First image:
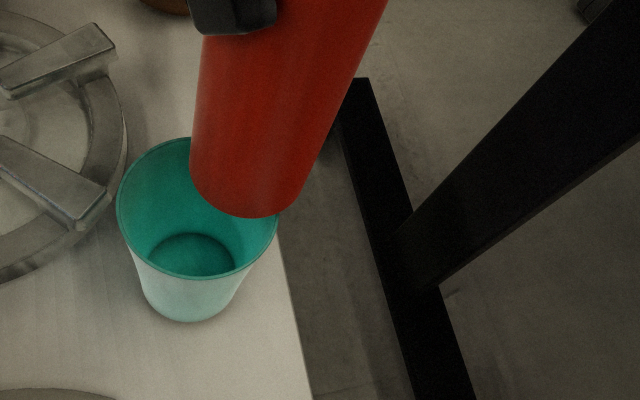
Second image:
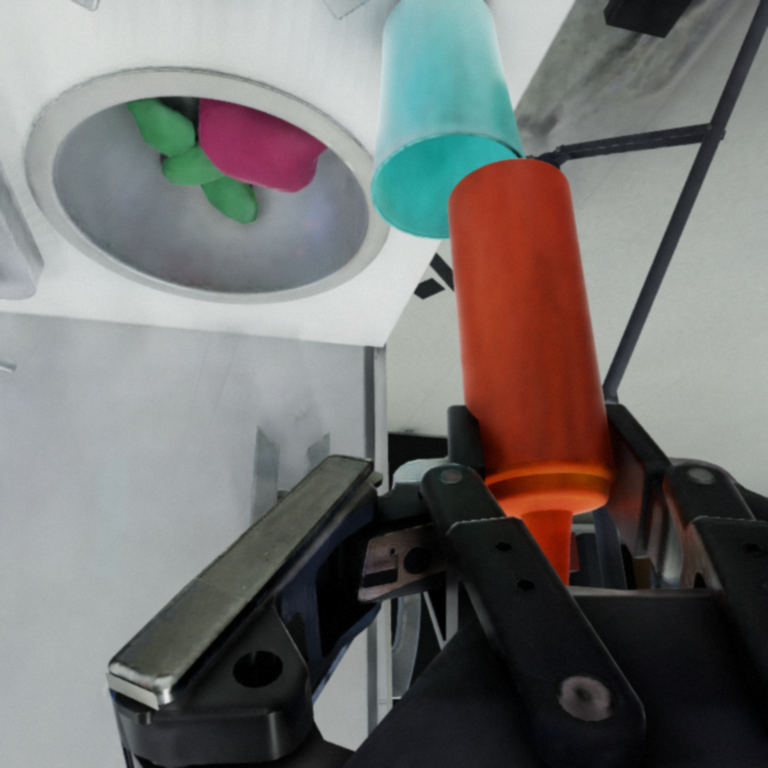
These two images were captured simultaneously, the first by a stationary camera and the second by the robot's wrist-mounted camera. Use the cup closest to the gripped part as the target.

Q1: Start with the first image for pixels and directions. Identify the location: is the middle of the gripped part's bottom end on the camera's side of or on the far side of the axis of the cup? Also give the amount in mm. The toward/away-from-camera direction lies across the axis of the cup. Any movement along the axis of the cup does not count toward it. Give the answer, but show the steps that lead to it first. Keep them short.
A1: The first image: leading end at (247, 168), cup at (200, 203)
The second image: leading end at (507, 198), cup at (449, 192)
Let g be the gap along the axis, d the offset away from the first image's camera, and s the offset to the right in the first image
s ≈ 11.6 mm
In the first image it looks 12.7 mm out along the axis: 0.45 g + 0.89 d - 0.07 s = 12.7
In the second image it looks 3.6 mm out along the axis: 0.77 g - 0.48 d + 0.42 s = 3.6
Solving: g = 5.9 mm, d = 12.2 mm
Answer: 12.2 mm to the far side

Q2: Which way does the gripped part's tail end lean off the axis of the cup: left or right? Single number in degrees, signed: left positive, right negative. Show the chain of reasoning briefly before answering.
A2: Leading end at (247, 168)
50 mm back along its center line: (279, 58)
If it were straight, that would be at (278, 58)
The difference has a component of 1.1 px right
At about 4.43 px/mm, that's 1.1 / 4.43 = 0.2 mm
Its tail end leans asin(0.2 / 50) = 0° that way
Answer: 0
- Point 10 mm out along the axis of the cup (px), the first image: (203, 187)
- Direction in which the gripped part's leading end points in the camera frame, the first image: [-0.26, 0.45, 0.86]
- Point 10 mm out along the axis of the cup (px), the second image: (451, 219)
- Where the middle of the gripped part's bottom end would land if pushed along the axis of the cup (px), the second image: (505, 183)
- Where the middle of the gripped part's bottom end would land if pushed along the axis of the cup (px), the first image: (245, 177)
